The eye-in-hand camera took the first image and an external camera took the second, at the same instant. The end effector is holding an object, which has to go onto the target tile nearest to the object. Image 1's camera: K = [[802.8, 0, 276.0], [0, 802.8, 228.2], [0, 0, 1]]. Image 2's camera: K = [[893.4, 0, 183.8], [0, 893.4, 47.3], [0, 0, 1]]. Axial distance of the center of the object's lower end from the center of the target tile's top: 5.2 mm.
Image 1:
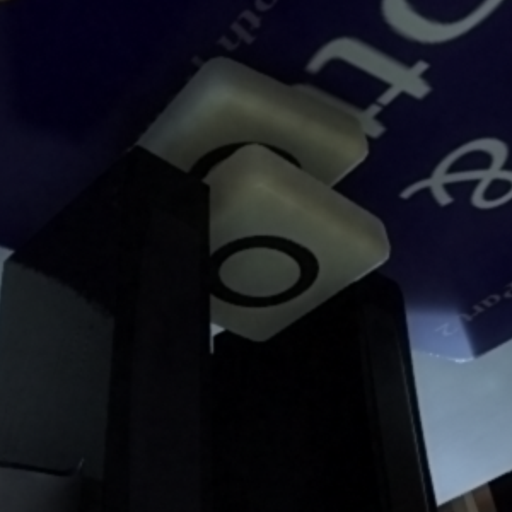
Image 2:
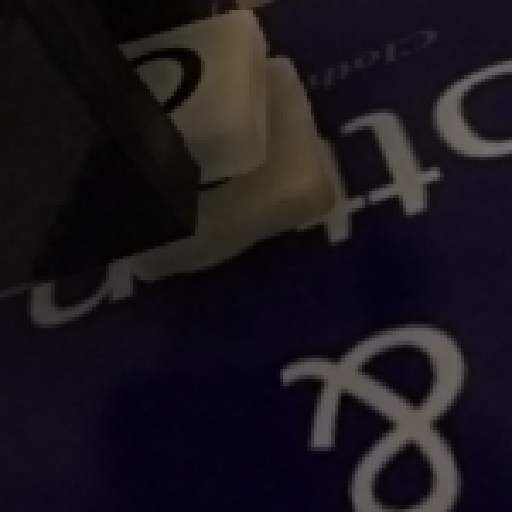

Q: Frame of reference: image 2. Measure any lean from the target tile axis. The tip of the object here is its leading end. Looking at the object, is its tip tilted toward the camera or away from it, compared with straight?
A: toward
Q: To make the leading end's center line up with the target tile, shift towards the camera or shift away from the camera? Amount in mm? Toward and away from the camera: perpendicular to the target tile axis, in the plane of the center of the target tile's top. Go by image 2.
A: away, 1 mm
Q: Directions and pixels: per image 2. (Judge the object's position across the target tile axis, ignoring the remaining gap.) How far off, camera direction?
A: 1 mm too close to the camera.
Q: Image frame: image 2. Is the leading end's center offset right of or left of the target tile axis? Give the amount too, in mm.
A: left, 2 mm
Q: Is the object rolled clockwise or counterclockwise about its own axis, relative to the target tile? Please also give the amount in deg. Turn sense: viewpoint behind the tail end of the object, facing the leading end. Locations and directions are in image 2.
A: clockwise, 7°
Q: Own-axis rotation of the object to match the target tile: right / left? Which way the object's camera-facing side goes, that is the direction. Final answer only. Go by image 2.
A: right
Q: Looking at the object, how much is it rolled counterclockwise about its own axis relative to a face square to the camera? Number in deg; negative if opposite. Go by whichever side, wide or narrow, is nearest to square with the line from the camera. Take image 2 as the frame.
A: -21
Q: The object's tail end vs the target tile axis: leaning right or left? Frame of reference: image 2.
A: right
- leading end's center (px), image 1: (254, 237)
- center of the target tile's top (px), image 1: (243, 180)
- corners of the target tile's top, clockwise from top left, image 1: (220, 83), (379, 153), (261, 252), (108, 207)
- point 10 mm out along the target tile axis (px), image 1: (258, 264)
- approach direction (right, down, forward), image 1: [-0.16, -0.81, 0.56]
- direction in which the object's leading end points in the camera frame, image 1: [-0.13, -0.75, 0.64]
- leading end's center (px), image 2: (164, 125)
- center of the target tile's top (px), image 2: (206, 144)
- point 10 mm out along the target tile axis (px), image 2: (159, 65)
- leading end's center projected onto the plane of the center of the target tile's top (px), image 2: (189, 165)
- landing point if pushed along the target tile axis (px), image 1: (247, 196)
